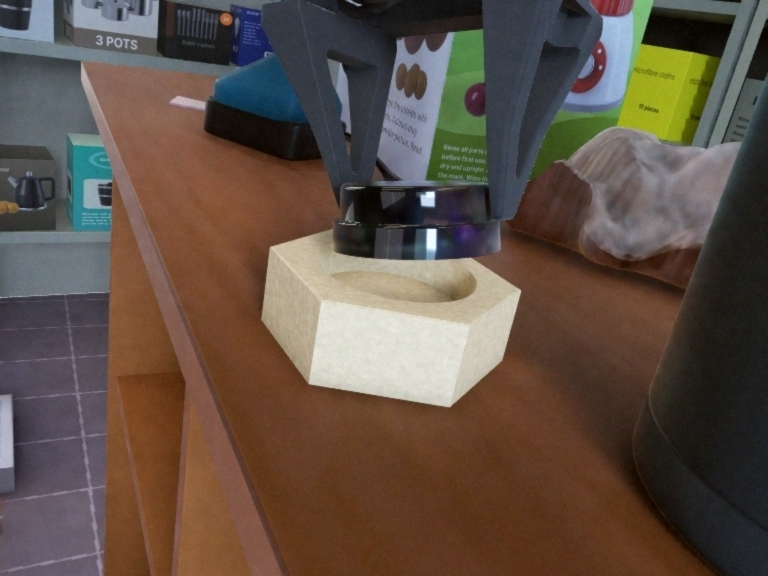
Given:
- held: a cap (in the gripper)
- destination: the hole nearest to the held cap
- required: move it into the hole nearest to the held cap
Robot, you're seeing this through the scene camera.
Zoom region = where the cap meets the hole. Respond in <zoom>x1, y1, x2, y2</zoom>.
<zoom>200, 60, 590, 450</zoom>
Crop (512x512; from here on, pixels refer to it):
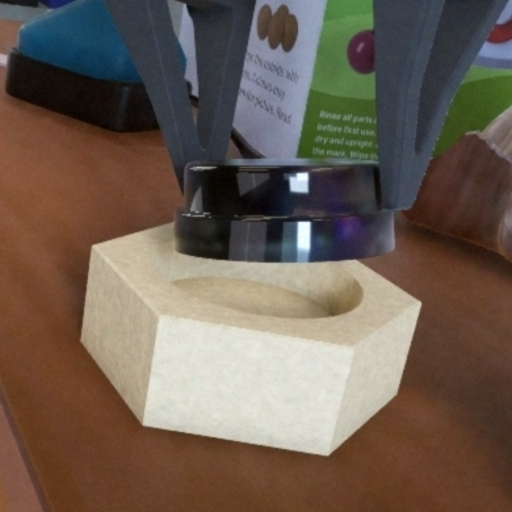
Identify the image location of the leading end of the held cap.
(283, 246)
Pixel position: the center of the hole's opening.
(258, 272)
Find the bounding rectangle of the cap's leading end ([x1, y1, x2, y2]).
[172, 233, 394, 262]
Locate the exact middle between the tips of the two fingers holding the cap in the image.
(292, 203)
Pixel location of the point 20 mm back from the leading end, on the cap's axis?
(283, 175)
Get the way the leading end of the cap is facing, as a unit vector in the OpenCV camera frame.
[0.00, 0.98, 0.19]
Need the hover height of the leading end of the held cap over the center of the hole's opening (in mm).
12.6 mm
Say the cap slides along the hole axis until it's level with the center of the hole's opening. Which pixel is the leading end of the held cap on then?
(274, 287)
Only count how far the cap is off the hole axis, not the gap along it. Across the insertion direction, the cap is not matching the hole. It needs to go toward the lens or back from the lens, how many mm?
Back from the lens, 9.2 mm.
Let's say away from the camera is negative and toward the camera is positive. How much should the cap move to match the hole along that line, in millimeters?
-9.2 mm
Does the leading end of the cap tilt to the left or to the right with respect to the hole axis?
right
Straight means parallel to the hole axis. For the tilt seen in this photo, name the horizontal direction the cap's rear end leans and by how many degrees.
Left, 11°
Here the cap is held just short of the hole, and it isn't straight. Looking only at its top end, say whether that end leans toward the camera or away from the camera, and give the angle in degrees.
Away from the camera, 10°
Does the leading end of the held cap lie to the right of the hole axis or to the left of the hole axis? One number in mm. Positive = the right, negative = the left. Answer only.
5.5
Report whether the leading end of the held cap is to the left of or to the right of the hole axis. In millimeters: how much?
right, 5.5 mm
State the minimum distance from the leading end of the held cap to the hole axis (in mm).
10.7 mm
